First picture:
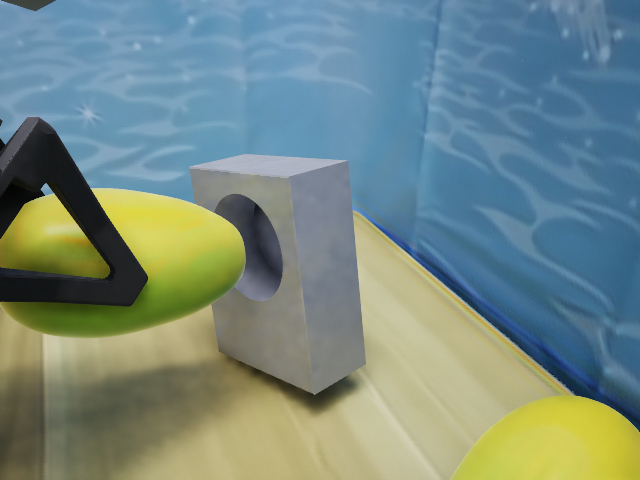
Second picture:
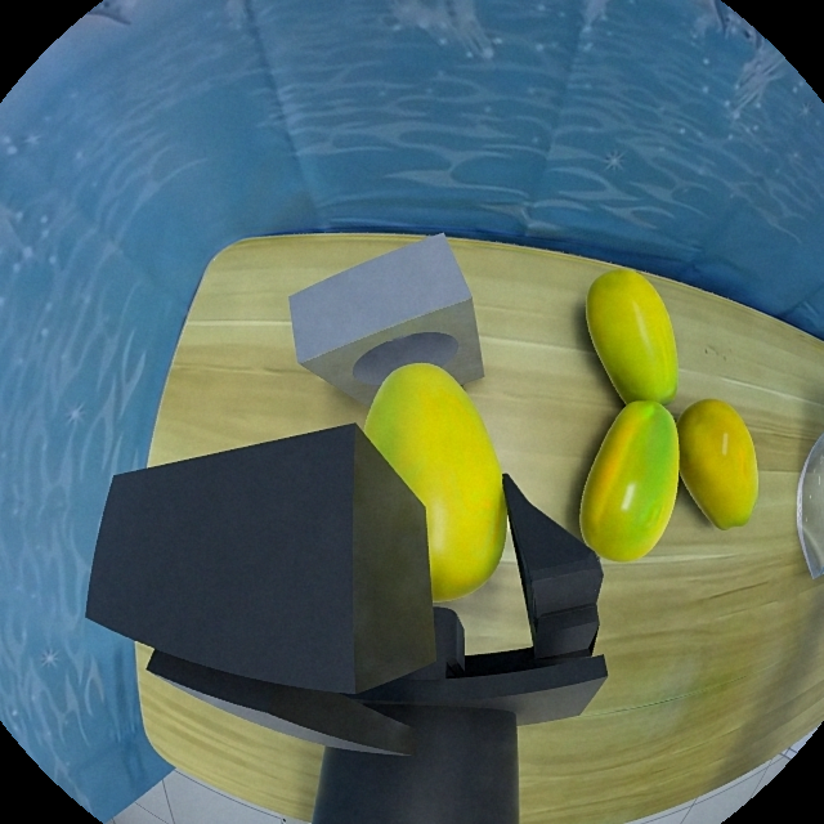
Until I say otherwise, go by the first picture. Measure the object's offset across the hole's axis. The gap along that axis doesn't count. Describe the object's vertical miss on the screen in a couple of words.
Too far down
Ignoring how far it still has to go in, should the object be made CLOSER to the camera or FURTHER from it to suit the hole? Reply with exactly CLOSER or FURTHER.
FURTHER
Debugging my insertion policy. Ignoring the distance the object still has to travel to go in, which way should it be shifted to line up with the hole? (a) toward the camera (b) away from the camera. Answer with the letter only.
b
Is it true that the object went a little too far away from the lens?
No
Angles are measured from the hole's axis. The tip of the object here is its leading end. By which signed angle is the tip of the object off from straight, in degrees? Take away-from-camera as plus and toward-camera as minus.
-2°
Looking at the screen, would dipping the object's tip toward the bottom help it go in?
No
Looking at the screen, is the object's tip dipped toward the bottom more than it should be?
Yes
